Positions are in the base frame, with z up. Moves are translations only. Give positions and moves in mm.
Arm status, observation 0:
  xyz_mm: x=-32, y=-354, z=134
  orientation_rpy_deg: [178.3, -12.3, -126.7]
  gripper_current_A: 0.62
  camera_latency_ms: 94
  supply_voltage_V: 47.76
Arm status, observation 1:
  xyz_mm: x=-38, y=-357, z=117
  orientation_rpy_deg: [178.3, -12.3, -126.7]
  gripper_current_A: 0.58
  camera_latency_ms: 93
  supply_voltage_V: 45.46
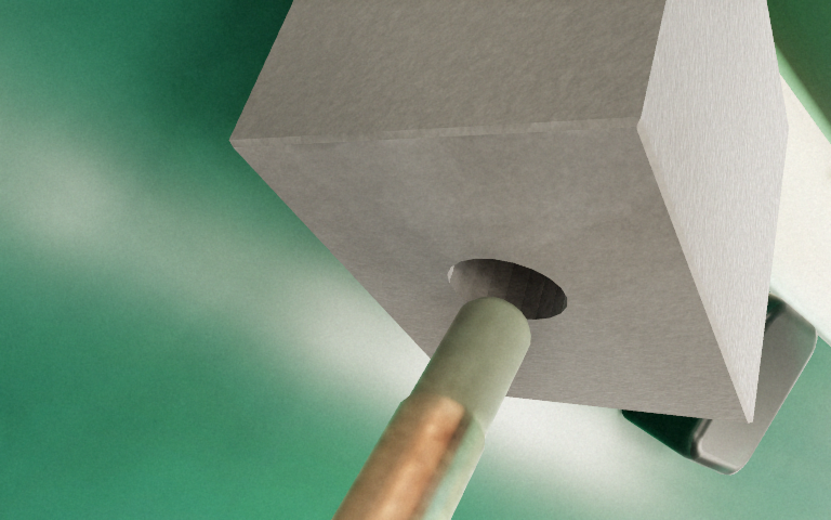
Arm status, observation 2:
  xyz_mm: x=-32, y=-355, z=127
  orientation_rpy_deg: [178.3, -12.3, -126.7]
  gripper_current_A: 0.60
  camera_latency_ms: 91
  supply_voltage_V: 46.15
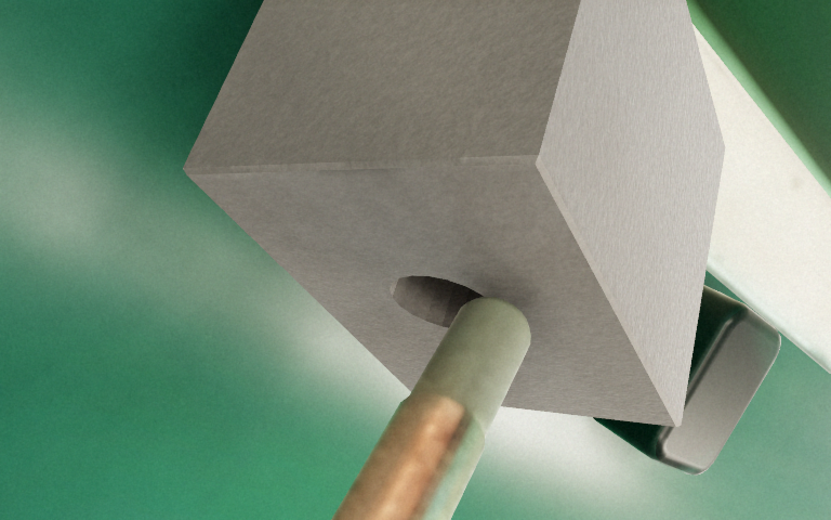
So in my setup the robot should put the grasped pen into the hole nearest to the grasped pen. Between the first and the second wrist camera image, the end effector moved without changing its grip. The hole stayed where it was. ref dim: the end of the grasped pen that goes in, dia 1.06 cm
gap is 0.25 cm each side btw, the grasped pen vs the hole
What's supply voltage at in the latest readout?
46.15 V

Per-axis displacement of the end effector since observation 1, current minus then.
x=6, y=2, z=10

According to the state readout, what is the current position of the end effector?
x=-32, y=-355, z=127
